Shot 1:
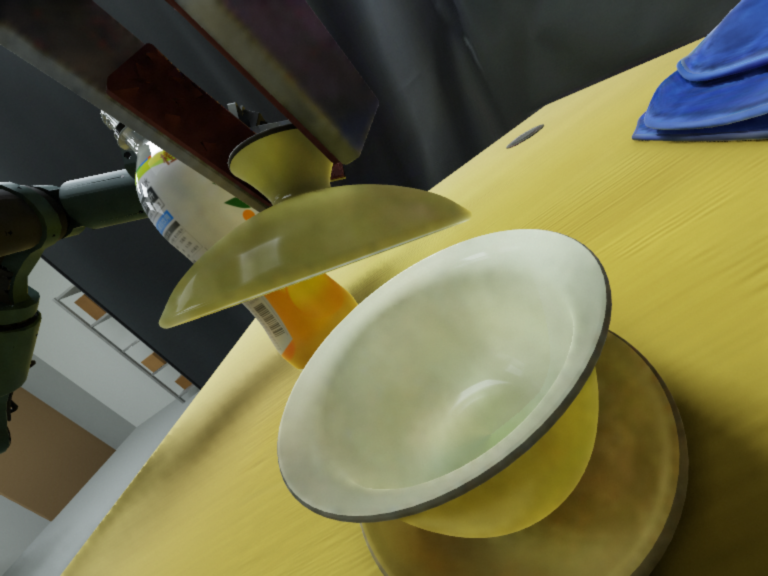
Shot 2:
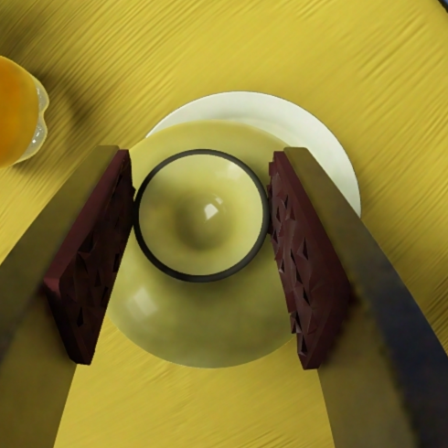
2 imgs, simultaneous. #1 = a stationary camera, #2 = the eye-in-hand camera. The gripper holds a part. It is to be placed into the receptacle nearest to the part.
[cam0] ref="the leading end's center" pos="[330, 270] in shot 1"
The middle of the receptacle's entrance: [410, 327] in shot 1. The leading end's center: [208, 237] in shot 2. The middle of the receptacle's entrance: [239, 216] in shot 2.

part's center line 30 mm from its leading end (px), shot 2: [200, 213]
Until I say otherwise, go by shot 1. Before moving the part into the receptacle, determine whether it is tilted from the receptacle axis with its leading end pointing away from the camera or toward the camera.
toward
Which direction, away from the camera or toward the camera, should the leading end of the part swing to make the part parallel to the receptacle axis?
away
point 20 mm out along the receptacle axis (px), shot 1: [367, 271]
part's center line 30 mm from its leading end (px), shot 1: [287, 157]
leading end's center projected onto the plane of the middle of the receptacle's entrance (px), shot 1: [385, 337]
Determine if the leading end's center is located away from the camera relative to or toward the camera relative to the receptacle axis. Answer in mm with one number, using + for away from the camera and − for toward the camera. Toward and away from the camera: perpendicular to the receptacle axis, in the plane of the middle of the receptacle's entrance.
4.7
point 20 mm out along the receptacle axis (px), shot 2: [238, 225]
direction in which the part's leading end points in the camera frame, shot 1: [0.34, 0.93, 0.11]
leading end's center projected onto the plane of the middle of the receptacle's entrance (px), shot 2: [216, 223]
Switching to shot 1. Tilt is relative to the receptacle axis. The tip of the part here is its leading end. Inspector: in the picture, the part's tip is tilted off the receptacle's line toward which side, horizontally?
Left
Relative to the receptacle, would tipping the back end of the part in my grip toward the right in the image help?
No
